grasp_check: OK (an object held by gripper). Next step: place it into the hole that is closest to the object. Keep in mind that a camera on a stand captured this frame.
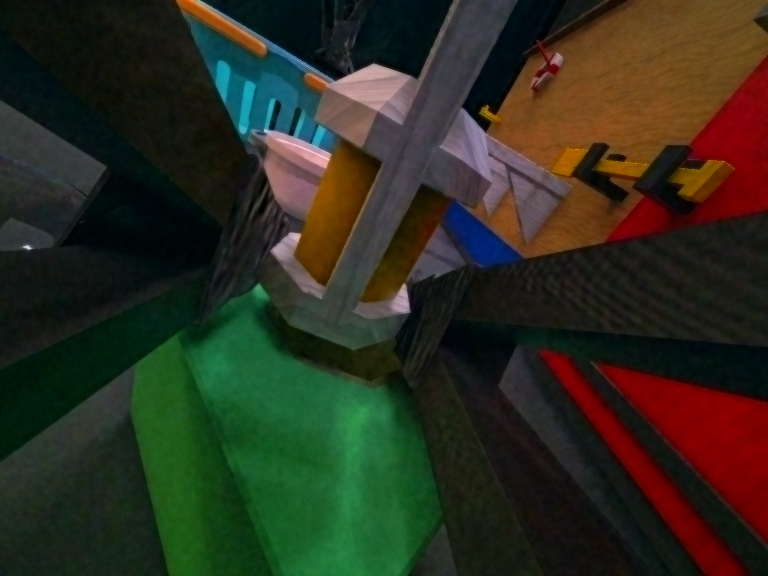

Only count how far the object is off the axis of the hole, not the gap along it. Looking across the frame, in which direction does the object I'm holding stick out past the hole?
To the left.
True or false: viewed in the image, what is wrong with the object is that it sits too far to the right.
False
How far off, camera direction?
6.8 mm too close to the camera.
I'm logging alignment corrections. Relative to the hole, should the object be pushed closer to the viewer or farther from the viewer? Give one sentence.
It should be pushed farther from the viewer.
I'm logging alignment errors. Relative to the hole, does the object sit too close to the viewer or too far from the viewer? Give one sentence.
It sits too close to the viewer.
